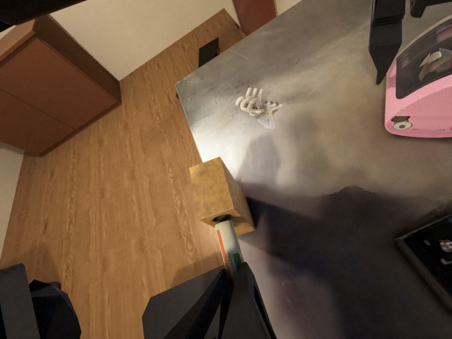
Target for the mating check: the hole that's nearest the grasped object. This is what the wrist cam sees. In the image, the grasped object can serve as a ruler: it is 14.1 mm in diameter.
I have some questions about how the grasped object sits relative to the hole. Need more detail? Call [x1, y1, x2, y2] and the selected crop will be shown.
[170, 200, 270, 300]
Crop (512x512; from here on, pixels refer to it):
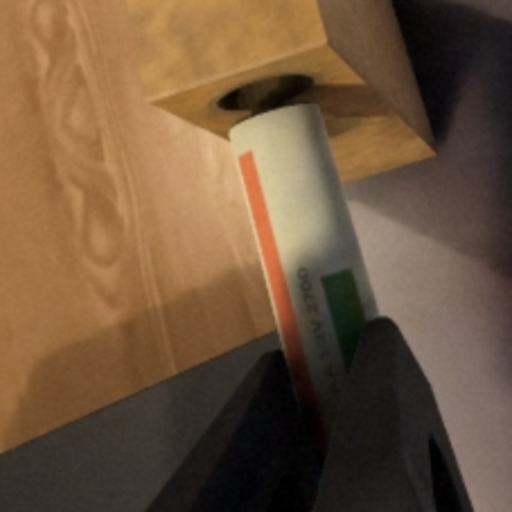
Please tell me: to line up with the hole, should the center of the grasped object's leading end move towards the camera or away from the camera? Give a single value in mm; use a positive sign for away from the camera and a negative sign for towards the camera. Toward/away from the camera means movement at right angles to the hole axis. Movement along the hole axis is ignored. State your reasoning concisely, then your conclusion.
Leading end at (272, 114), hole at (266, 93)
Gap along the axis ≈ 2.5 mm
Pushed straight in, it lands at (269, 99)
Its miss has a component of 6.4 px away from the camera
Scale that way ≈ 1.75 px/mm
Offset = 6.4 / 1.75 = 3.7 mm
Final answer: -3.7
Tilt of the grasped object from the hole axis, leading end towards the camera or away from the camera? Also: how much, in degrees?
towards, 3°
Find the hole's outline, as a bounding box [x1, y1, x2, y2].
[217, 74, 314, 110]
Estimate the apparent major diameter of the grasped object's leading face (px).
93 px
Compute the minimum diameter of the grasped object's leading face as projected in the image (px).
18 px
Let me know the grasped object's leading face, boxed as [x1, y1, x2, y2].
[227, 98, 317, 130]
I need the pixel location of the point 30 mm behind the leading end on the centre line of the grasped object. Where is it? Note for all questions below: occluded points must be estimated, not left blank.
(330, 325)
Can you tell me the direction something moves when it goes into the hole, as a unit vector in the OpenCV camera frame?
[-0.24, -0.85, 0.47]
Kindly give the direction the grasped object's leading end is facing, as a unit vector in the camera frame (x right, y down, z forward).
[-0.27, -0.86, 0.43]
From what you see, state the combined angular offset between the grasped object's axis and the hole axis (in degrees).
3°
